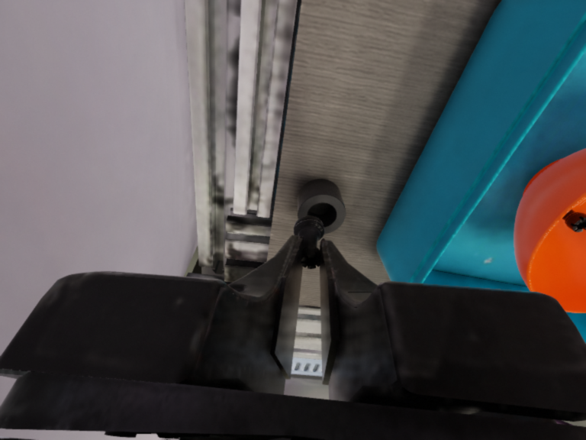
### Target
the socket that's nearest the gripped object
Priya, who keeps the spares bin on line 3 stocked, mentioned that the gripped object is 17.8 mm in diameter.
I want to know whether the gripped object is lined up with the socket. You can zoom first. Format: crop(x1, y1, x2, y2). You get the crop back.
crop(270, 170, 380, 280)
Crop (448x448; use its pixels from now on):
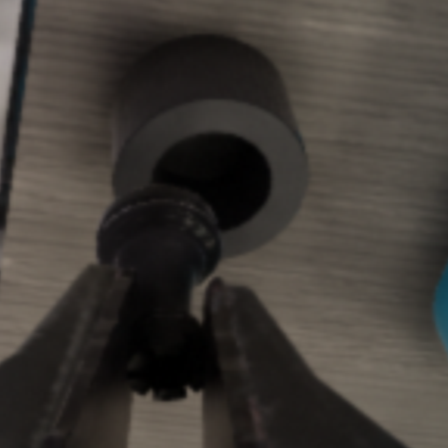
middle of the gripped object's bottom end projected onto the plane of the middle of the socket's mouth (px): (152, 165)
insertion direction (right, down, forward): [0.00, -0.56, 0.83]
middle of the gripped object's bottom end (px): (157, 229)

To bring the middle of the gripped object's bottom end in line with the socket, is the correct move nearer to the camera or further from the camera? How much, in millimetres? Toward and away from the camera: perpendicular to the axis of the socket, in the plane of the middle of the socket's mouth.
further, 5 mm

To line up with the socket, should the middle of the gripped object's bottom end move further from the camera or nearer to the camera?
further
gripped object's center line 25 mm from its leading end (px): (167, 359)

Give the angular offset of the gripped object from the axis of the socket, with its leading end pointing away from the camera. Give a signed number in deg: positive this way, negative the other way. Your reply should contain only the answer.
-6.1

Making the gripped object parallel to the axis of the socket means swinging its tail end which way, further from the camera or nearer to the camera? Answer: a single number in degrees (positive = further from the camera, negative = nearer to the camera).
-6.1
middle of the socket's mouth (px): (211, 184)
